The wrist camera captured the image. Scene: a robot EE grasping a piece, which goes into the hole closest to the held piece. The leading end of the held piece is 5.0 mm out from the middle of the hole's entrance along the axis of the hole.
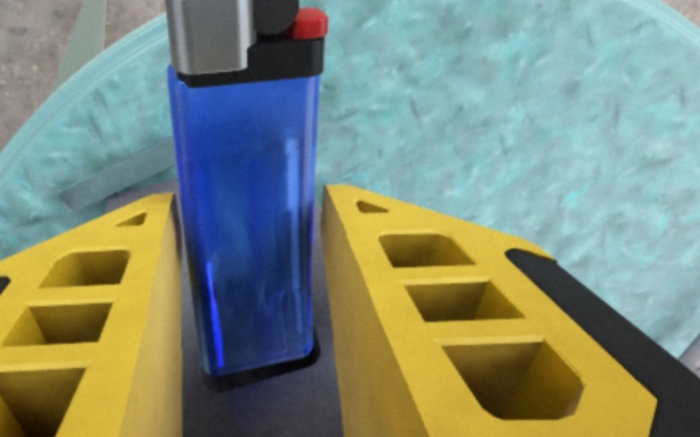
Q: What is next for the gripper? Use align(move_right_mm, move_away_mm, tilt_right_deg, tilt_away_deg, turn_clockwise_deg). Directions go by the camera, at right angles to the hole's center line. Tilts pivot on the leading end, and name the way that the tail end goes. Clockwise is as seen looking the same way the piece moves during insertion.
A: align(0.4, 1.9, -12, 3, 3)
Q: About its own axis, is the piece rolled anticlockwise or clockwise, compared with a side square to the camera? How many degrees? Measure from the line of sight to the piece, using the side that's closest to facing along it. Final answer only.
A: 9.5 deg anticlockwise
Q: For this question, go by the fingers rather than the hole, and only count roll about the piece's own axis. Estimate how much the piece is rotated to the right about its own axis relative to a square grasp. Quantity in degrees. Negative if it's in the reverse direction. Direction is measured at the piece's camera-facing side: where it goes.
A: 7.9
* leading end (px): x=255, y=347
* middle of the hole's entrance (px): x=260, y=354
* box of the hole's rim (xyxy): [202, 318, 320, 392]
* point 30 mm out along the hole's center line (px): x=226, y=257
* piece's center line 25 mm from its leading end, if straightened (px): x=226, y=263
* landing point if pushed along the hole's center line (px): x=260, y=362
